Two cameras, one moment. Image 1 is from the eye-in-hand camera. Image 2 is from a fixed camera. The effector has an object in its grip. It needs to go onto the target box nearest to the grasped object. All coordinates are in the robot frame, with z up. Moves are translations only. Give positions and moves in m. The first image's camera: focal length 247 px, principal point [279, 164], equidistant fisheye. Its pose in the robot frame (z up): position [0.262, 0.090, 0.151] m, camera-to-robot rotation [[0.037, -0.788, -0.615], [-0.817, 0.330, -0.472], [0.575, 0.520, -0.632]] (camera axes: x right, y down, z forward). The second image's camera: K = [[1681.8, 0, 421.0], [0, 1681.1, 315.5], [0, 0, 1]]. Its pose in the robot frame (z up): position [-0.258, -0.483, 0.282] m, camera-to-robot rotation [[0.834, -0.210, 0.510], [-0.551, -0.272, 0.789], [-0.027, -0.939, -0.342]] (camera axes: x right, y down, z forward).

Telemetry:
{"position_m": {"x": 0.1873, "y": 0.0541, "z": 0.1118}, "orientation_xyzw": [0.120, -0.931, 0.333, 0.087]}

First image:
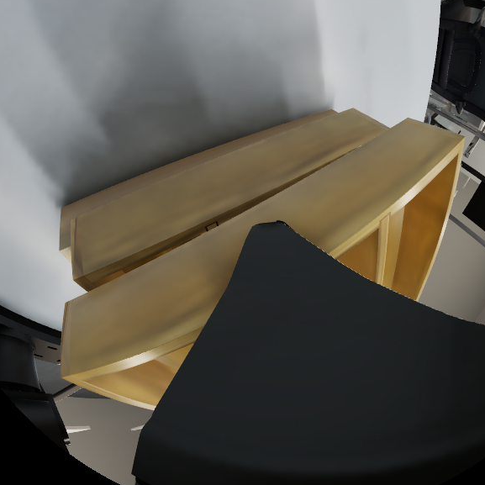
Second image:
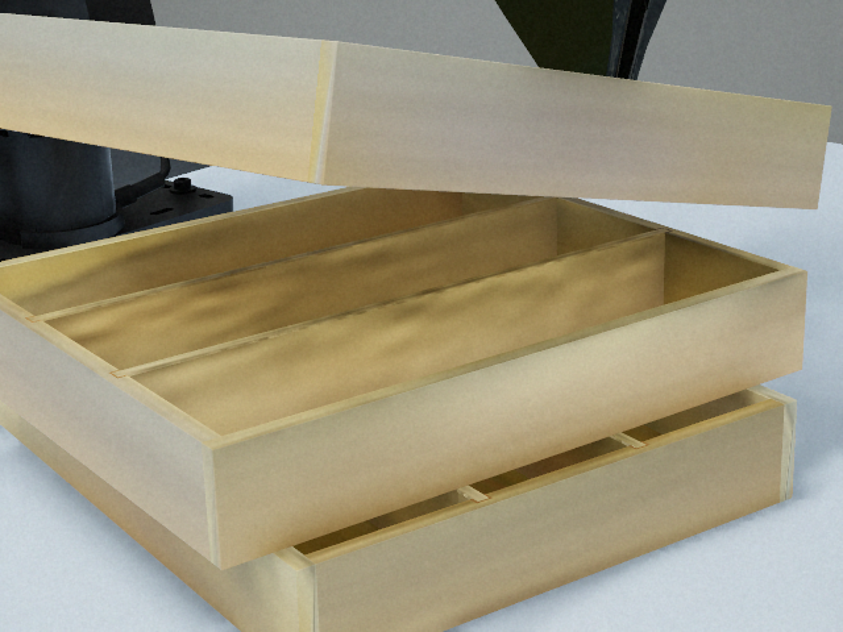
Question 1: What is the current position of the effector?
{"x": 0.1873, "y": 0.0541, "z": 0.1118}
